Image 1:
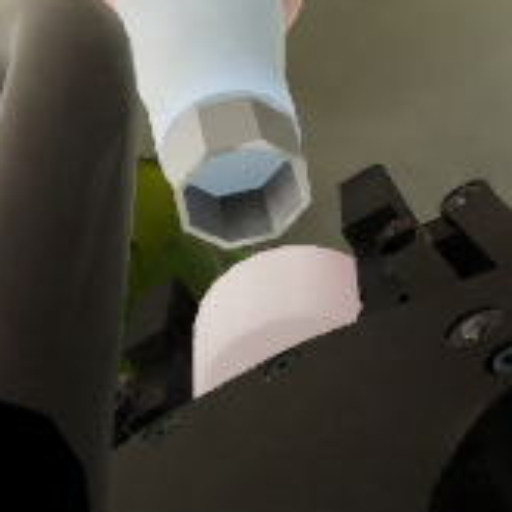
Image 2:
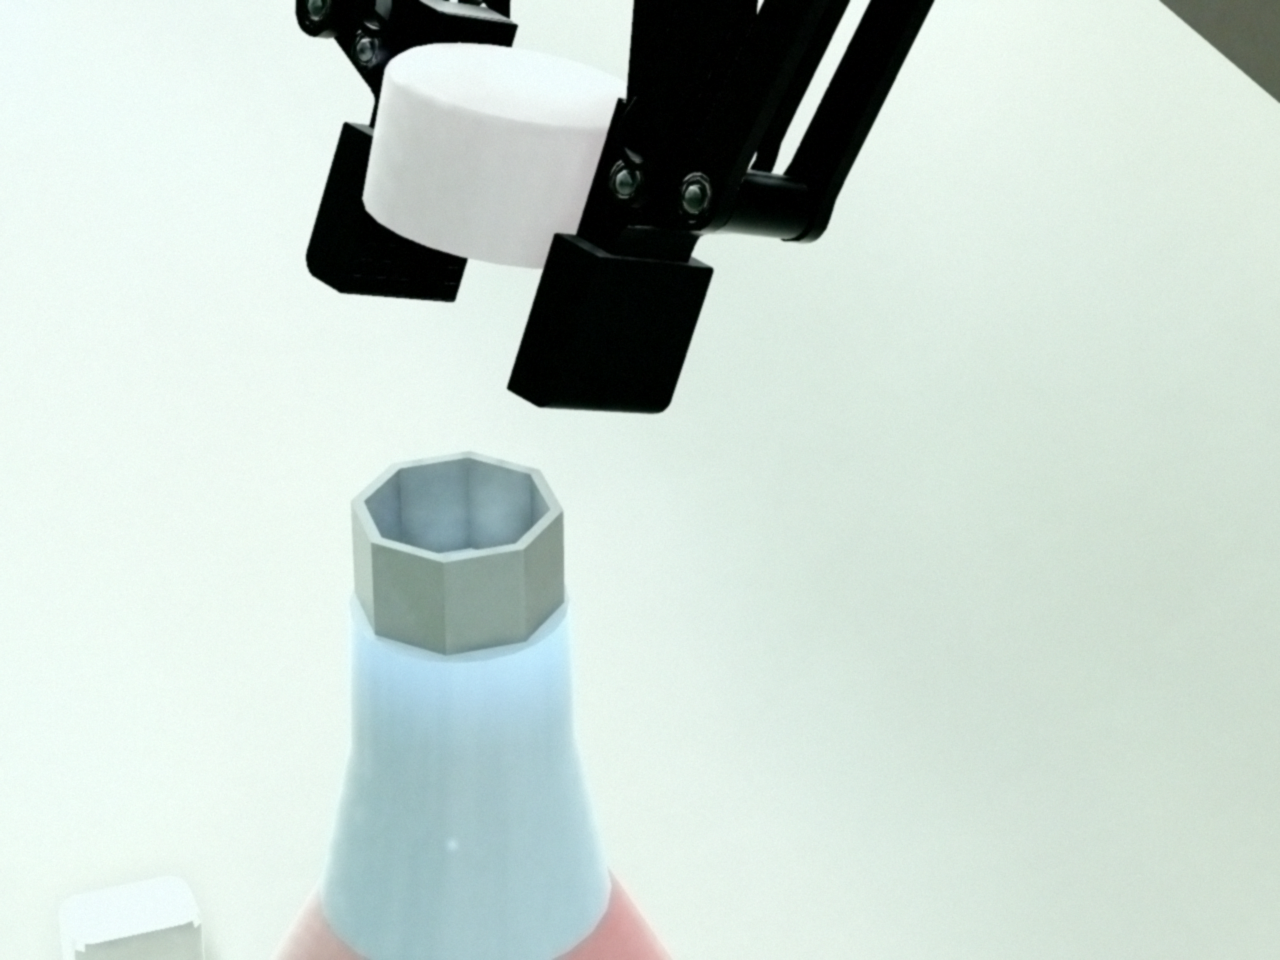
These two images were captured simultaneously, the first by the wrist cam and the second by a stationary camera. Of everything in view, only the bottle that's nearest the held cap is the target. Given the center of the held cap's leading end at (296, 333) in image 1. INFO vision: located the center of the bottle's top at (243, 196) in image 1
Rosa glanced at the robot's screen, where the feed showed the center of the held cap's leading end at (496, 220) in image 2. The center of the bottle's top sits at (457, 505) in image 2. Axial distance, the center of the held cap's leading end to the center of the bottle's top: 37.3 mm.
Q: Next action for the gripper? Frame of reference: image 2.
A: Tilt the held cap's tail end 11.1° left and 9.0° closer to the camera, pivoting on its leading end. Move the held cap 0.0053 m left. Then guide it straight on.
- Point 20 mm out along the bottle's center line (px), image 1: (265, 276)
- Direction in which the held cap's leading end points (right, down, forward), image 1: [-0.09, -0.46, 0.89]
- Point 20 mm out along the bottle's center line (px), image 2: (452, 354)
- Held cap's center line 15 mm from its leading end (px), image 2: (519, 92)
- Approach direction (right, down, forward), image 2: [0.00, 0.86, 0.52]
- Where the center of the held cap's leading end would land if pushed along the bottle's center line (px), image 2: (502, 507)
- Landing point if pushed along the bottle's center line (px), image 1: (252, 172)
